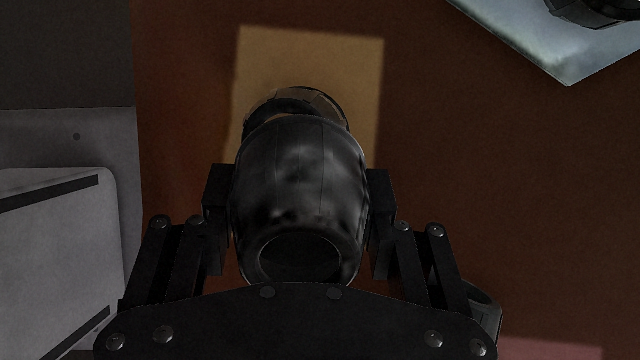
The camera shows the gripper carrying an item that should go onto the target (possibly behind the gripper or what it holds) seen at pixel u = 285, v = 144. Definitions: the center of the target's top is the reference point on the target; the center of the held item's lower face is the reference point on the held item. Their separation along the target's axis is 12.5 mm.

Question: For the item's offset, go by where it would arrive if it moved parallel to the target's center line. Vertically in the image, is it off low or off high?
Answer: Low
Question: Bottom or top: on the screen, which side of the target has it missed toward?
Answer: bottom
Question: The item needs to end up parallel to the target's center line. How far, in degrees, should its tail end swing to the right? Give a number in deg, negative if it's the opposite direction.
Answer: -6
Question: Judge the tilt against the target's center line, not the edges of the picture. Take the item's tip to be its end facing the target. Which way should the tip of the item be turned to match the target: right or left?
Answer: Right
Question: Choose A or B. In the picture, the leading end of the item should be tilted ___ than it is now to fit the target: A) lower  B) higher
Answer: A
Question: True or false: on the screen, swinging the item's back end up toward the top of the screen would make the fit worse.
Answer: False
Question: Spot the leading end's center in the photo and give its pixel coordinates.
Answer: (300, 172)
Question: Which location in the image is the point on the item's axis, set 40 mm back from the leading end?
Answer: (299, 250)
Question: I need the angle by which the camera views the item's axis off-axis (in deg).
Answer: 35 degrees
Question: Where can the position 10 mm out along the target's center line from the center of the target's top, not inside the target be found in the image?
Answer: (281, 146)
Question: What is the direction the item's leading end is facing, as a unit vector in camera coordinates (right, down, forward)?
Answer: [-0.02, -0.58, 0.81]
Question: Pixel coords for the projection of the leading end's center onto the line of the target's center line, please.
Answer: (279, 146)
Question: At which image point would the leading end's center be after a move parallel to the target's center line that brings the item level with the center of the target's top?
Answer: (304, 168)
